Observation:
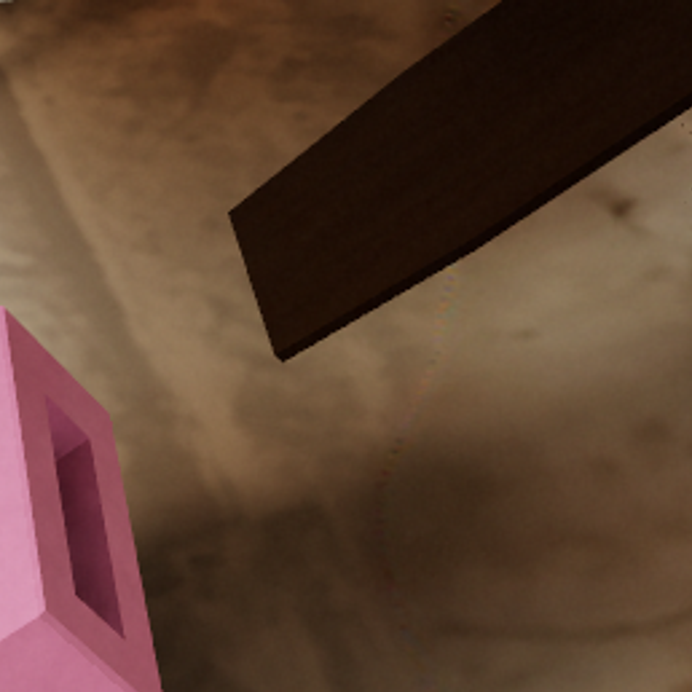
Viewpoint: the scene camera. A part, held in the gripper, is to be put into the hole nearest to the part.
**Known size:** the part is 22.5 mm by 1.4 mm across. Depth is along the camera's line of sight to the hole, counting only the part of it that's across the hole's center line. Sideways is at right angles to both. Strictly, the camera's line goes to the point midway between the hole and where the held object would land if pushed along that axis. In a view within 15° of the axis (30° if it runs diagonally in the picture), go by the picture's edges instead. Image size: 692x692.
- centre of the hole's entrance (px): (83,511)
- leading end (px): (254,285)
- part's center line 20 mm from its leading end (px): (439,157)
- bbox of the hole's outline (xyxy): [44, 392, 125, 640]
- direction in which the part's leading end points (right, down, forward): [-0.78, 0.46, 0.42]
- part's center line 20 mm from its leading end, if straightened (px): (440,156)
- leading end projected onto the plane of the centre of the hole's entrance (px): (85,403)
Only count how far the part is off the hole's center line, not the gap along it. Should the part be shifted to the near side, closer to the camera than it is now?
Yes
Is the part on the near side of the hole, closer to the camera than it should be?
No
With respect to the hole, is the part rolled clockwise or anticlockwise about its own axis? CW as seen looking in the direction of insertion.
anticlockwise
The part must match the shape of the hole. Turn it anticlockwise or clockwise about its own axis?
clockwise
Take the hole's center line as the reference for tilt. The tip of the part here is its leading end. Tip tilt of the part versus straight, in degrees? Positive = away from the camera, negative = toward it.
+3°
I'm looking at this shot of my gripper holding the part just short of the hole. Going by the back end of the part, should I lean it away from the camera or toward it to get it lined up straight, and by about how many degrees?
Away from the camera, 3°
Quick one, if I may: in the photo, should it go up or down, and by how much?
Down, 8 mm
